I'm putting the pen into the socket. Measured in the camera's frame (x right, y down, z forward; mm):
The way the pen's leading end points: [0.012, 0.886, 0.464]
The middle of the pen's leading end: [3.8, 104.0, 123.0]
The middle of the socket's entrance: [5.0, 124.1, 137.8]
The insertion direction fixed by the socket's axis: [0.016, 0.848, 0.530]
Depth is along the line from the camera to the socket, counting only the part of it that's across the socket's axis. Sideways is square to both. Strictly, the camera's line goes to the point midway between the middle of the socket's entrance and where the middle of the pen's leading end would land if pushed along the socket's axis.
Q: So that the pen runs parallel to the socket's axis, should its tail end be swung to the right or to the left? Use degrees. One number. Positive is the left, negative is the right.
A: 0.1
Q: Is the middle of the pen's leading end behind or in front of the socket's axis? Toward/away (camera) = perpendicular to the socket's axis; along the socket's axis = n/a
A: In front
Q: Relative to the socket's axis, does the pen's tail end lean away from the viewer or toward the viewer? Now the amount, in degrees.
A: 4.4° away
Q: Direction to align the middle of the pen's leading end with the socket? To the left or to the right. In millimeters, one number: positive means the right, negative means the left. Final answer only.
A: 0.8
